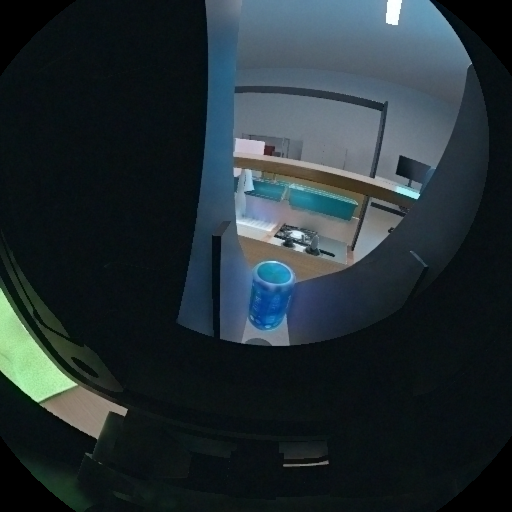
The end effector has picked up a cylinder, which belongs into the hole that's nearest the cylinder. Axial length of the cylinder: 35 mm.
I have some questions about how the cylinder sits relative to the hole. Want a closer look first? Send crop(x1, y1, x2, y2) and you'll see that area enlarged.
crop(160, 240, 330, 410)
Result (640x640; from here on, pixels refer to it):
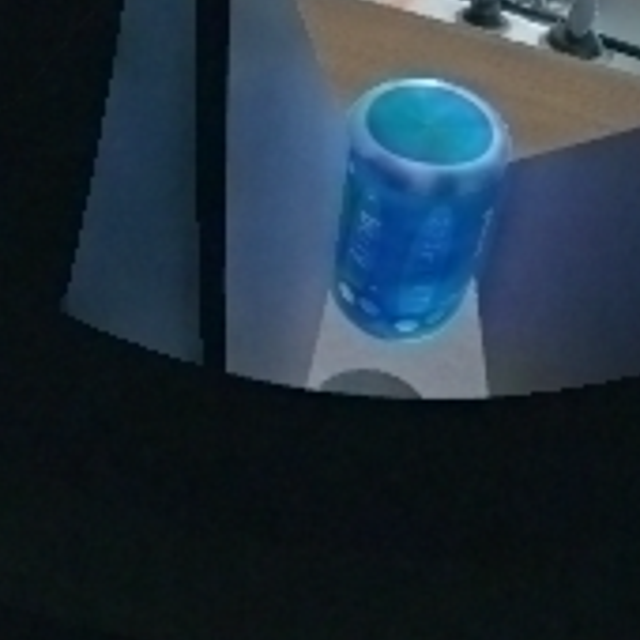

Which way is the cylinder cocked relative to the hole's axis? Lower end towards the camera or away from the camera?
Away

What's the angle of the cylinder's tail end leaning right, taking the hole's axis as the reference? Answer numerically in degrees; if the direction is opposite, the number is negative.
1

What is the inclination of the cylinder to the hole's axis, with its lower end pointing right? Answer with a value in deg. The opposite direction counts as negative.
-1

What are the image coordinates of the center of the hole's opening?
(369, 418)

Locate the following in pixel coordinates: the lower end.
(395, 291)

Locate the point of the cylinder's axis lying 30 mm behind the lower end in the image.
(426, 152)

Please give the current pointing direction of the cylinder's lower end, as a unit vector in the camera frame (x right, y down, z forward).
[-0.11, 0.80, 0.59]

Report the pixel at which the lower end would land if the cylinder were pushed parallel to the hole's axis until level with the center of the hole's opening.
(370, 416)

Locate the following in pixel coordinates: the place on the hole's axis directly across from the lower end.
(394, 292)
